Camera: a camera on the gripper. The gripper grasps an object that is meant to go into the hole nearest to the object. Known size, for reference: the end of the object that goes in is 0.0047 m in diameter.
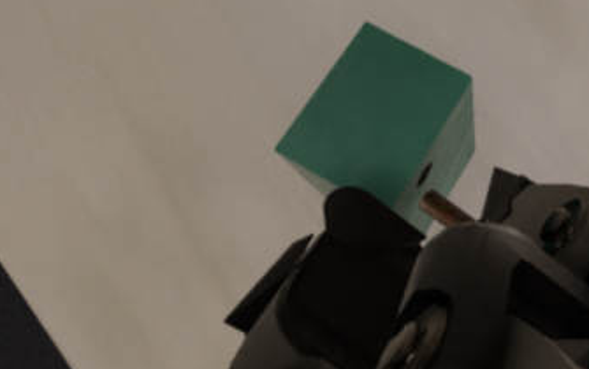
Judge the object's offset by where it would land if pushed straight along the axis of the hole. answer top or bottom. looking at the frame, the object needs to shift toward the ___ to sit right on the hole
top

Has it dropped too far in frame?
Yes

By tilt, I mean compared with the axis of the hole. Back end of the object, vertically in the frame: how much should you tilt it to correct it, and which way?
6°, up
